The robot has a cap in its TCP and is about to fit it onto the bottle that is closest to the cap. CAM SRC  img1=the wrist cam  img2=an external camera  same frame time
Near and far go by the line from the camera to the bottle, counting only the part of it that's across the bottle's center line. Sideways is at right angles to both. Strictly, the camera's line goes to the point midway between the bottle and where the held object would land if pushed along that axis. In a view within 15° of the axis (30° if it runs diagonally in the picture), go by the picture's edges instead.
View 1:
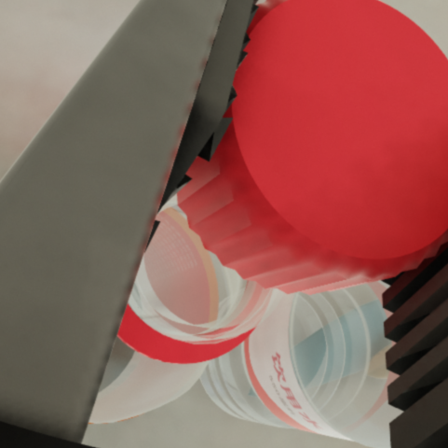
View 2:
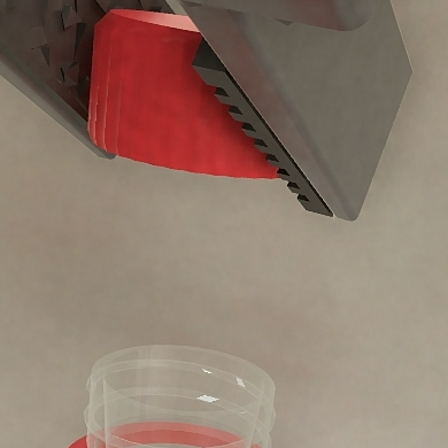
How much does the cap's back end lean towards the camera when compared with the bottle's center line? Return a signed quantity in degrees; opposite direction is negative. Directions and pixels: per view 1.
0
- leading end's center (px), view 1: (291,163)
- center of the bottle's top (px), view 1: (216,253)
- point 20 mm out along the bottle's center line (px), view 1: (268,230)
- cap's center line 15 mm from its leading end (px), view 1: (356,122)
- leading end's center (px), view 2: (203,152)
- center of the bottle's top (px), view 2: (185,378)
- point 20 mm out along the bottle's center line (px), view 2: (199,239)
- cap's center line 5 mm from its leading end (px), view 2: (207,115)
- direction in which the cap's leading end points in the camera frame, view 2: [-0.16, 0.93, 0.34]
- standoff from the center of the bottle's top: 30 mm
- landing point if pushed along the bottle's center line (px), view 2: (182,361)
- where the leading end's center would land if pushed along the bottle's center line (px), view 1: (207,213)
